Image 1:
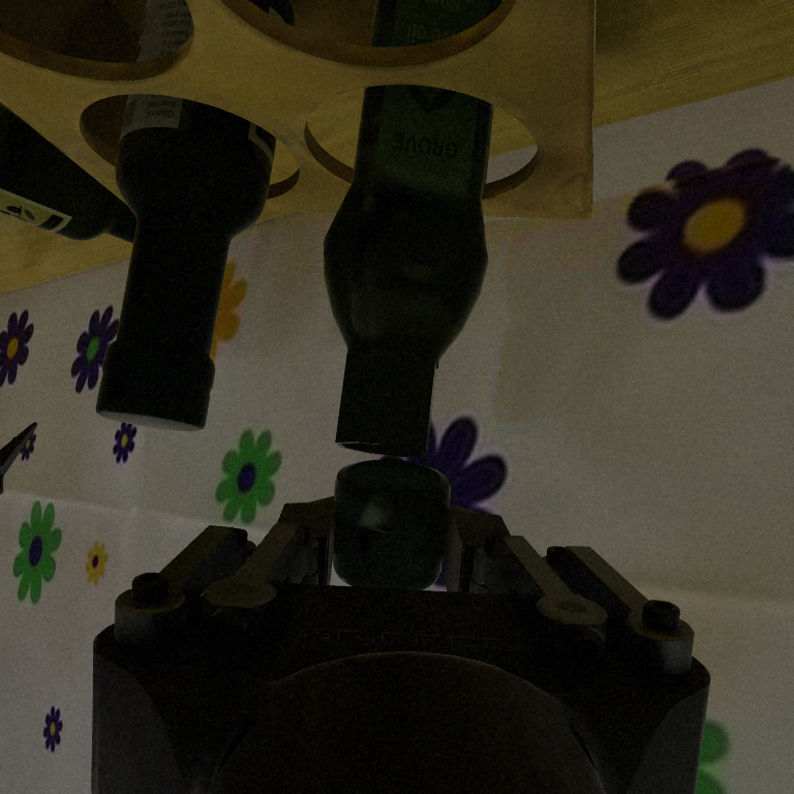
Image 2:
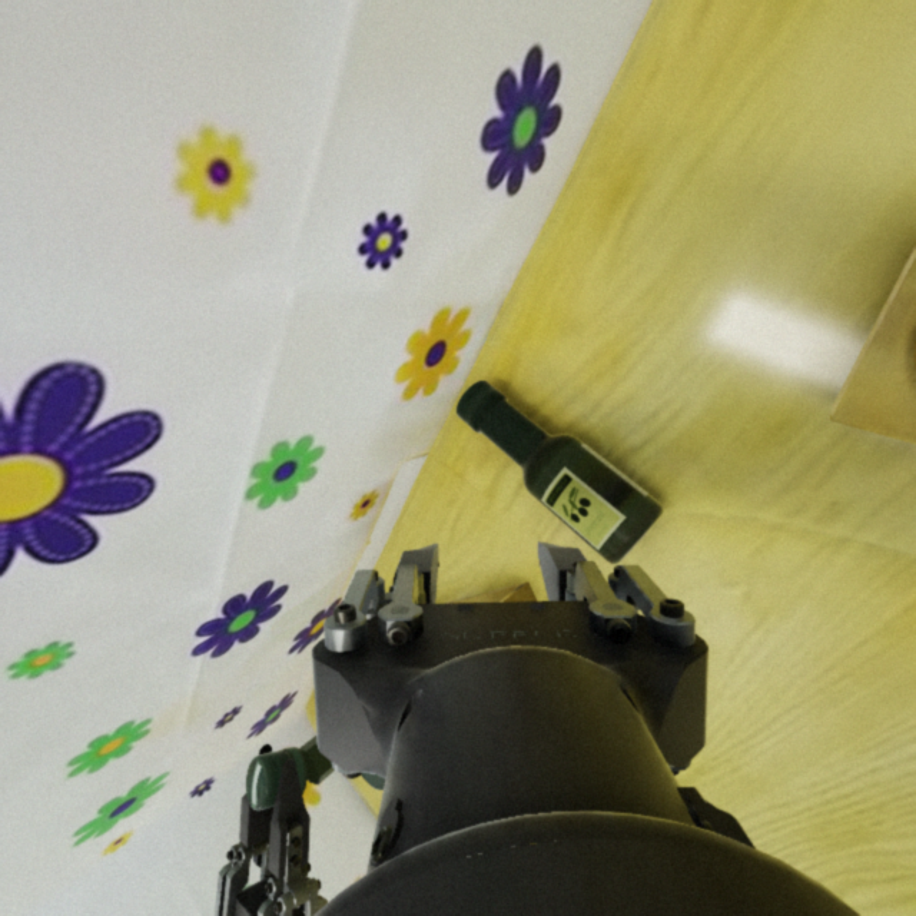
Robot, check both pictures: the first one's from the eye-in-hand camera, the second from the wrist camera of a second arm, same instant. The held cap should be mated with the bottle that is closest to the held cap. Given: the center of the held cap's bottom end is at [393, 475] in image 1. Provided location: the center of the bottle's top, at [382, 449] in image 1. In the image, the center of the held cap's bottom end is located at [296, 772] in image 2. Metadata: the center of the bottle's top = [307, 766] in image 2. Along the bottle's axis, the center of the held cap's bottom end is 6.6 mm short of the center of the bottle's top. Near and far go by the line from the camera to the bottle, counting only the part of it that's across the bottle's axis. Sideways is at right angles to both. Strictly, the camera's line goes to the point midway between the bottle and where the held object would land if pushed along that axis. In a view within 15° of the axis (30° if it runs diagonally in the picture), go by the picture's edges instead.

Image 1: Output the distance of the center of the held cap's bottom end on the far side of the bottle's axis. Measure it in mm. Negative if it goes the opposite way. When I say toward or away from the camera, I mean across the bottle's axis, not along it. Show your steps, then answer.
Image 1: leading end at [393, 475], bottle at [382, 449]
Image 2: leading end at [296, 772], bottle at [307, 766]
Let g be the gap along the axis, d the offset away from image 1's camera, and s the offset to the right in image 1
s ≈ 4.0 mm
In image 1 it looks 6.5 mm out along the axis: 0.99 g + 0.11 d = 6.5
In image 2 it looks -1.8 mm across the axis (down is positive): -0.84 d - 0.54 s = -1.8
Solving: g = 6.6 mm, d = -0.4 mm
So: -0.4
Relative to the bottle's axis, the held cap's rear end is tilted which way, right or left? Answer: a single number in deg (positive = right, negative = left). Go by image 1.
3
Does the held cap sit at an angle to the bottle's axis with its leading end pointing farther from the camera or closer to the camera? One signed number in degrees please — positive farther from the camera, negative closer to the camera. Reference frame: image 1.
-25
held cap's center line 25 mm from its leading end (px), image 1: [387, 558]
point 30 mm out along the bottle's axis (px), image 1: [368, 560]
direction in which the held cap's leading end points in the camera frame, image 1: [0.07, -0.97, -0.25]
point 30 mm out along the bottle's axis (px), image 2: [268, 799]
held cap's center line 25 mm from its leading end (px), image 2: [261, 781]
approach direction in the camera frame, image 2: [0.61, -0.21, 0.77]
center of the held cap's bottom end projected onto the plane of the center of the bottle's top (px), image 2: [304, 765]
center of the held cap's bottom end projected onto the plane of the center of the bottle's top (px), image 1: [396, 451]
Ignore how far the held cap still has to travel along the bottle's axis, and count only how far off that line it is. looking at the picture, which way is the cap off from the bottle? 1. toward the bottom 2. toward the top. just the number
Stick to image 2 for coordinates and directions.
2
